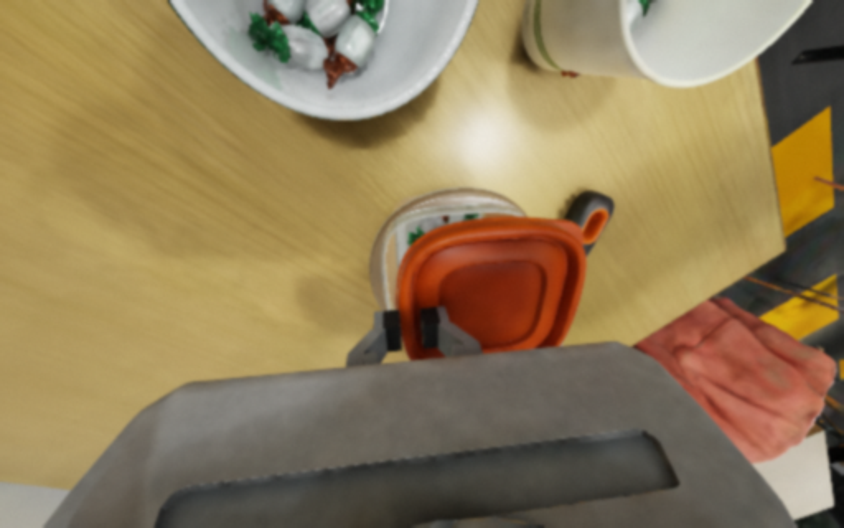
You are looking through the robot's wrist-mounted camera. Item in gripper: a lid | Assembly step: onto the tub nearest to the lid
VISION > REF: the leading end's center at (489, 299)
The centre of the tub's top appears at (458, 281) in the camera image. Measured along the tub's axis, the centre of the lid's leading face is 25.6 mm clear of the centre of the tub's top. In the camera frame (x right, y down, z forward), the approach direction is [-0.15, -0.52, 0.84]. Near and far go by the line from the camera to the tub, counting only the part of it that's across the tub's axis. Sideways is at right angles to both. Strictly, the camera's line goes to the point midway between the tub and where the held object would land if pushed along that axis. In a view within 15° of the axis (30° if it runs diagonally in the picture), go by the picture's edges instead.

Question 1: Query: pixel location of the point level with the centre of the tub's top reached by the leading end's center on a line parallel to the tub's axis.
(476, 277)
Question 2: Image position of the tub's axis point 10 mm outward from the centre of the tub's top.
(462, 289)
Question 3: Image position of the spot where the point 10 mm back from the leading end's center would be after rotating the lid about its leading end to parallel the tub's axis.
(495, 310)
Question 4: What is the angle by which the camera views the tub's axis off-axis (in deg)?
39°
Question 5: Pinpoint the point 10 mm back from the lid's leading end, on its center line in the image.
(494, 309)
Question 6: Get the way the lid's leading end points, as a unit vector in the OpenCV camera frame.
[-0.11, -0.48, 0.87]
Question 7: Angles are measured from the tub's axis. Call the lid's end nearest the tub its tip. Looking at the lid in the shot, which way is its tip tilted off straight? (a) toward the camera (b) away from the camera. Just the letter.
b
